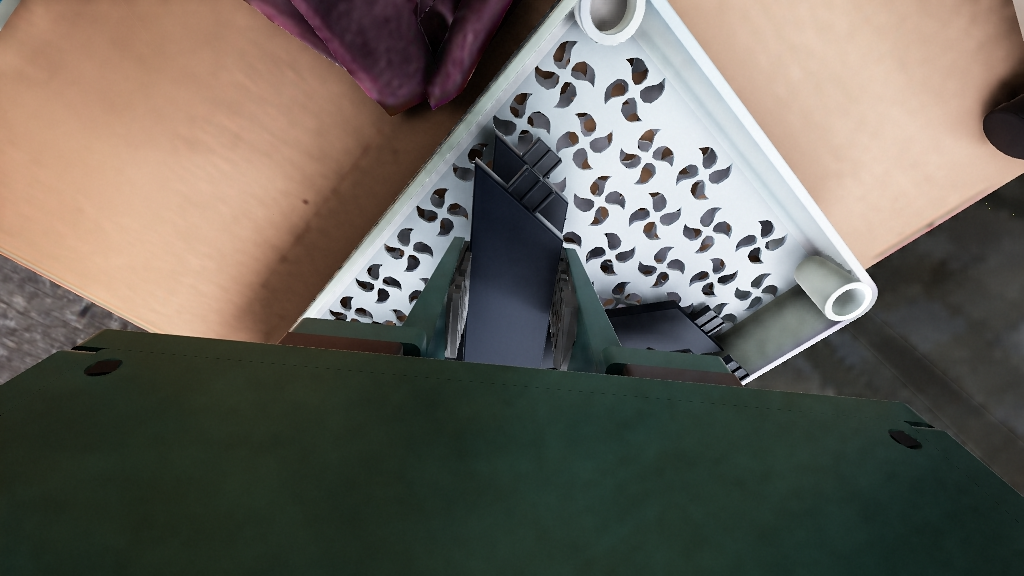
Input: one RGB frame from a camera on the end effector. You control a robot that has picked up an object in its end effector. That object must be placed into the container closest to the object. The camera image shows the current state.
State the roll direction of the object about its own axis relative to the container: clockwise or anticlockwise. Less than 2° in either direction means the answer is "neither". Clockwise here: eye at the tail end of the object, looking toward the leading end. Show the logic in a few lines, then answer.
Across its leading end, its midline runs from (351, 302) to (610, 476)
Matched to the container, that would run from (351, 301) to (609, 476)
So it's rolled about 0°
Answer: neither

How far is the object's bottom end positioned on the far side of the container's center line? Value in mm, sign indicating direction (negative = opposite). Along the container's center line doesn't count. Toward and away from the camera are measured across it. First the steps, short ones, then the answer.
Leading end at (497, 400), container at (499, 380)
Gap along the axis ≈ 11.2 mm
Pushed straight in, it lands at (498, 382)
Its miss has a component of 2.4 px further from the camera
Scale that way ≈ 1.52 px/mm
Offset = 2.4 / 1.52 = 1.6 mm
Answer: 1.6

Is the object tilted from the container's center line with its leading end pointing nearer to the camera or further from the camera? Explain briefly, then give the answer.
If it were straight, the object would be seen about 48° from end-on
It's seen about 45° from end-on
Its tail end leans 48 - 45 = 3° nearer to the camera, so its leading end points further from the camera
Answer: further

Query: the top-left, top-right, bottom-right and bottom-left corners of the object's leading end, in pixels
(495, 133), (761, 383), (499, 545), (253, 416)

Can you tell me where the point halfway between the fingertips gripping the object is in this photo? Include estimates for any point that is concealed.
(511, 272)

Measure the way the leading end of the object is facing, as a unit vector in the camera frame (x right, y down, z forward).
[0.01, -0.50, 0.86]

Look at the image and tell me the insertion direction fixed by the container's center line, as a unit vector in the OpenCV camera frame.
[0.01, -0.55, 0.84]

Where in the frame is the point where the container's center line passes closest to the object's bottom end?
(498, 398)
